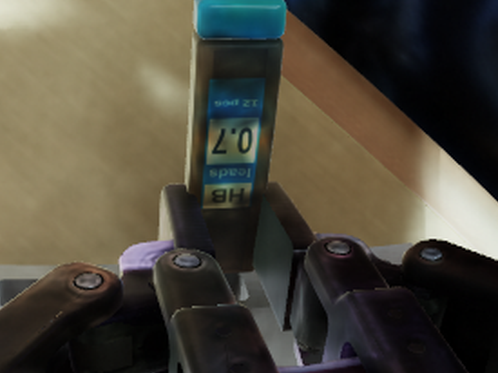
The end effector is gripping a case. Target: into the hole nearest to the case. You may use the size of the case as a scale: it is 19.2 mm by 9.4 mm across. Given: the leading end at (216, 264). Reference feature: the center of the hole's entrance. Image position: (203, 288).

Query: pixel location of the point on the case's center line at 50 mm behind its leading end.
(233, 96)
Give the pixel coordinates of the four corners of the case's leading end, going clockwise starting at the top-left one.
(179, 254), (249, 251), (255, 274), (182, 278)
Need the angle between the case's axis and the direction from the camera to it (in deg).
49.1 degrees
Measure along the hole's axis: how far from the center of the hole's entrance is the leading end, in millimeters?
7.6 mm
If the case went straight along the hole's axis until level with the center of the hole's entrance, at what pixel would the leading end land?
(215, 288)
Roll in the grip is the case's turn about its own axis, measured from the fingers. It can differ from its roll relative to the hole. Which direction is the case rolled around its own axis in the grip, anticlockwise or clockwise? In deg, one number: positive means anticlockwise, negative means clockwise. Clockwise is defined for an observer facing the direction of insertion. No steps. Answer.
-0.8
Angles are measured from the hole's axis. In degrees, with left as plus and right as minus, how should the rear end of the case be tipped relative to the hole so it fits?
+2.5°
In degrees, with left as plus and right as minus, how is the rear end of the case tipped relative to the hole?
-2.5°
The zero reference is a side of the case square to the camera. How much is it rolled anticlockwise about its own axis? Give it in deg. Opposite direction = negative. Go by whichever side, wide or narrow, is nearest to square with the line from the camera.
12.5
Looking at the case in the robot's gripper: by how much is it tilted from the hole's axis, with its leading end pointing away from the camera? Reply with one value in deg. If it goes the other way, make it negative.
8.4
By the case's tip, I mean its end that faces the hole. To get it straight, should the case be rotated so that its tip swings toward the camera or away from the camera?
Toward the camera
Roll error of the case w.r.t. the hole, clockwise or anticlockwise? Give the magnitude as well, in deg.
anticlockwise, 0.5 degrees
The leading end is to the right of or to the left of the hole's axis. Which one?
right
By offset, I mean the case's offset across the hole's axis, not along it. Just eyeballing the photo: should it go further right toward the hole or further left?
It should go further left.
